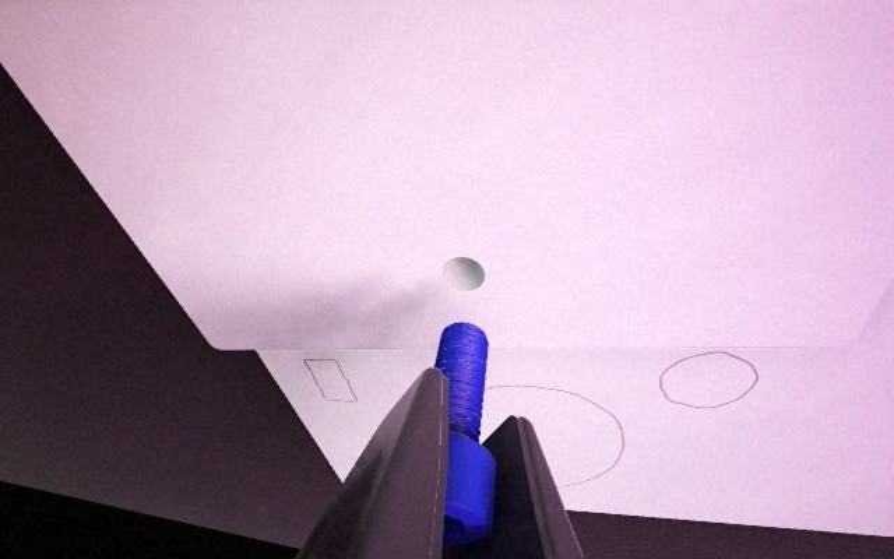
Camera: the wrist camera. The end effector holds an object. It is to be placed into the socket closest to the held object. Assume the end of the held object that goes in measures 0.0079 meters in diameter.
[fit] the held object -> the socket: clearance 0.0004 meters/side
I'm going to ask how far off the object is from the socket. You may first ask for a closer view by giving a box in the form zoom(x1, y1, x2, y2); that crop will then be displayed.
zoom(340, 120, 670, 450)
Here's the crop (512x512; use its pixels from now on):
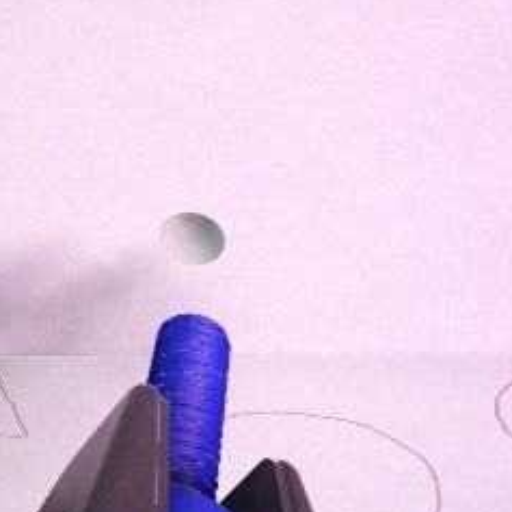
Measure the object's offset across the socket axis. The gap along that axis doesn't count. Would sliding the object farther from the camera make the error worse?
No
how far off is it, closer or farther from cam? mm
closer, 3.0 mm
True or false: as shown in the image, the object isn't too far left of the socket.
True
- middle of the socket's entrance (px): (191, 240)
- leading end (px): (193, 340)
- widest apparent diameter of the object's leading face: 75 px
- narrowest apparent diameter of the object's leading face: 51 px
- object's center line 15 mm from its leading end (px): (173, 467)
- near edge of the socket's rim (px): (195, 213)
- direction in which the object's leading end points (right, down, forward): [0.15, -0.63, 0.77]
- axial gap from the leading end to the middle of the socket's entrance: 20.5 mm
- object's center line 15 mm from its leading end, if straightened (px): (173, 465)
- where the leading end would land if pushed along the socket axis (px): (212, 226)
